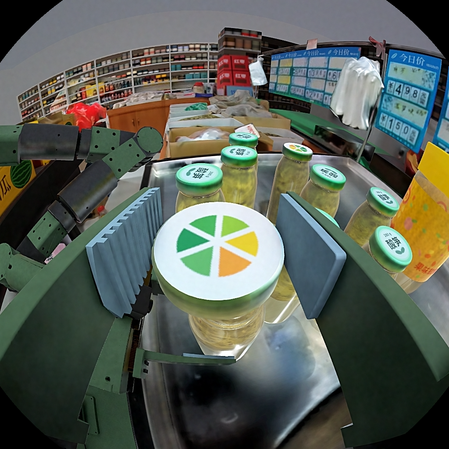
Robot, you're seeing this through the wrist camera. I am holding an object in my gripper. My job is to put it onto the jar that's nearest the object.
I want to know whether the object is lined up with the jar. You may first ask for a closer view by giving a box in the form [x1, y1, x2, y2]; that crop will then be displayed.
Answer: [110, 150, 350, 390]
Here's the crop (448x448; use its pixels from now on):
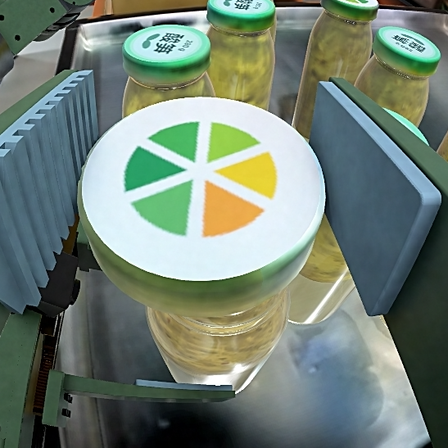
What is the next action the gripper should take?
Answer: Shift the object 5.9 mm right and 8.1 mm away from the camera. Then guide it straight on.
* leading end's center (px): (201, 207)
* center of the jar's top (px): (222, 251)
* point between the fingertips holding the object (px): (202, 122)
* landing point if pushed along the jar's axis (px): (202, 273)
